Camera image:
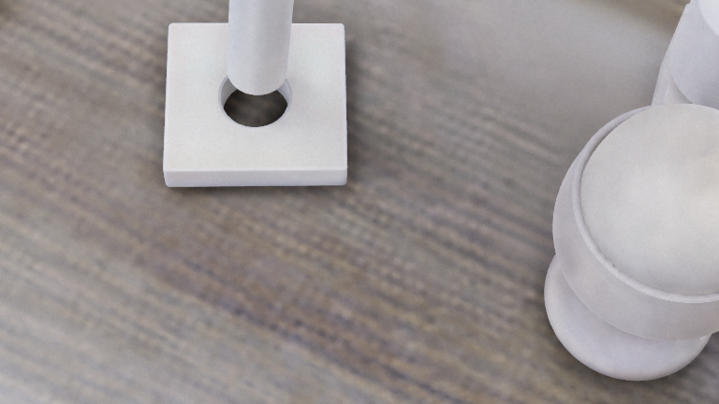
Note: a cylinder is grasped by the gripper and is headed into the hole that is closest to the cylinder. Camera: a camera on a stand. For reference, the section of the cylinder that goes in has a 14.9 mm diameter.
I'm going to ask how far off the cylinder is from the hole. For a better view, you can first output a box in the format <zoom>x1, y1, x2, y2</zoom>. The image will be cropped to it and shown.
<zoom>170, 0, 370, 200</zoom>
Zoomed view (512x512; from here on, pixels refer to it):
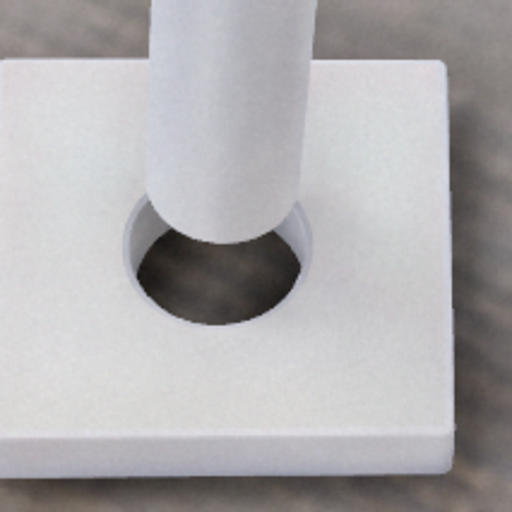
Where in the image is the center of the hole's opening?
(217, 246)
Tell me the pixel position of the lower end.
(222, 181)
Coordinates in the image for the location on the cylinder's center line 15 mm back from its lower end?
(226, 89)
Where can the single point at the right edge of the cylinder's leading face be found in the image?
(299, 179)
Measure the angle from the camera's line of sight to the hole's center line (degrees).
29
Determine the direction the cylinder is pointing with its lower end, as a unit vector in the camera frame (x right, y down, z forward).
[-0.08, 0.50, 0.86]
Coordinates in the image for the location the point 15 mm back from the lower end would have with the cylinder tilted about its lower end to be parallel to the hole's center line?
(218, 99)
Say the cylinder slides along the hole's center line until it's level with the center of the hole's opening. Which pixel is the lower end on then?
(225, 227)
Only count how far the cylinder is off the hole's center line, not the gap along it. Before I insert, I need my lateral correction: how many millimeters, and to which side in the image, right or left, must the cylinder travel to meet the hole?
0.8 mm, left
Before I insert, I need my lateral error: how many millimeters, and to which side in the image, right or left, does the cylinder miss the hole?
0.8 mm, right
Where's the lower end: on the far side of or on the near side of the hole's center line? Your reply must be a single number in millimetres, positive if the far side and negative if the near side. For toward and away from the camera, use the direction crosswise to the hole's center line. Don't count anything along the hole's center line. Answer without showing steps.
2.0
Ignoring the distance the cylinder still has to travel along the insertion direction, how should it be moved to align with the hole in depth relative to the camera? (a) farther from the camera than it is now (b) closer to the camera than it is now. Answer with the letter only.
b
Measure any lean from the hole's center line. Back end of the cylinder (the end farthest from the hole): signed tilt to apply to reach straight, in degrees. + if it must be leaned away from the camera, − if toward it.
-4°
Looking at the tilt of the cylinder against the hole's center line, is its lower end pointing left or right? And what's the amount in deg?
3° left
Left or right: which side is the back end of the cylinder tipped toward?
Right
